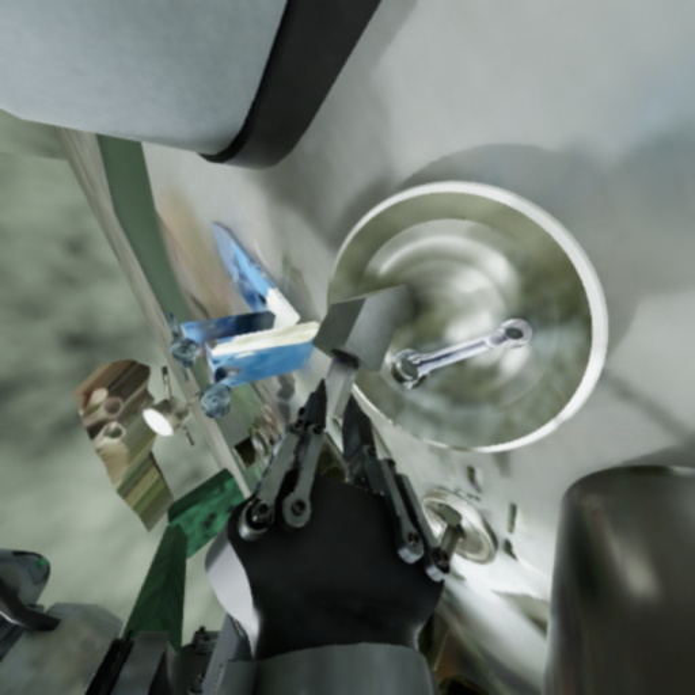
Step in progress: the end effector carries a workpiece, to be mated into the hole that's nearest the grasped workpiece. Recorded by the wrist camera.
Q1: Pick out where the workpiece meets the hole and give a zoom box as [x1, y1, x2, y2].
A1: [290, 320, 430, 460]
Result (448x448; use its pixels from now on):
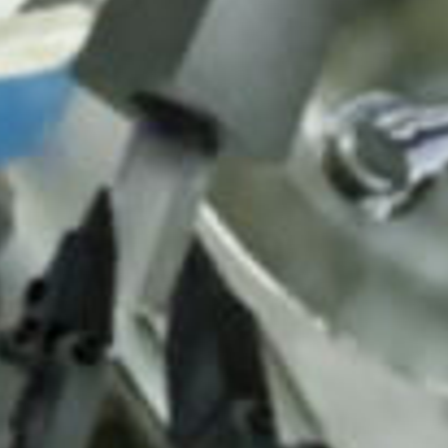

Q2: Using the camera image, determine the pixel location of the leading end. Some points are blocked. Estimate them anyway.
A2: (179, 130)

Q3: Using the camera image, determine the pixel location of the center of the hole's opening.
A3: (172, 116)

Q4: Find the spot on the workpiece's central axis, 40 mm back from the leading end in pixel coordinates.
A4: (126, 275)

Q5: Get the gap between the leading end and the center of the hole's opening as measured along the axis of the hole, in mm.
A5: 2.9 mm

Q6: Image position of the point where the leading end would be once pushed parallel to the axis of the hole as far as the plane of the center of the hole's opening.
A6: (184, 121)

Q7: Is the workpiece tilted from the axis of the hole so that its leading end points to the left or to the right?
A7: Left

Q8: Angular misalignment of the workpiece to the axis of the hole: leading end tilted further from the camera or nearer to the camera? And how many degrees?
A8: Further, 3 deg
